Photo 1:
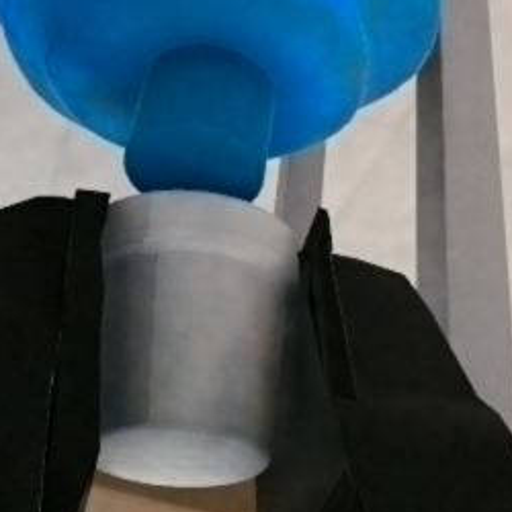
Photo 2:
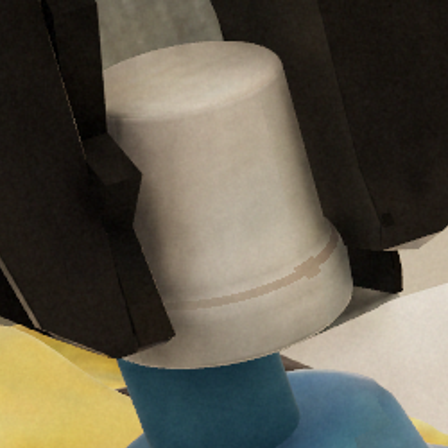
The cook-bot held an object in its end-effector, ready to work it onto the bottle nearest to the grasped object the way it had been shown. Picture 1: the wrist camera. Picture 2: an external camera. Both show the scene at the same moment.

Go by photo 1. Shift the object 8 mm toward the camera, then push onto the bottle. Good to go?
Not yet. Swing the object's tail end 6° left and 6° toward the camera, pivoting on its leading end. Then make that move, and guide it straight on.
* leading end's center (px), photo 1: [188, 247]
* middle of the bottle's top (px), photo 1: [192, 174]
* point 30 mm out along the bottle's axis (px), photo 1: [143, 432]
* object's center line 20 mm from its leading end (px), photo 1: [177, 421]
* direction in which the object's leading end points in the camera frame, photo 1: [0.05, -0.83, 0.56]
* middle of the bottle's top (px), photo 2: [188, 330]
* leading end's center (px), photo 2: [224, 311]
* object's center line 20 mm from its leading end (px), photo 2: [186, 116]
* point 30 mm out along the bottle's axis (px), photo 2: [88, 50]
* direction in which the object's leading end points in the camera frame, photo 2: [0.18, 0.88, 0.43]
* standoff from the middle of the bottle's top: 4 mm
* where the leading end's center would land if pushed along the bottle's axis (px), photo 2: [236, 343]
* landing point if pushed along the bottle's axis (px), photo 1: [193, 222]
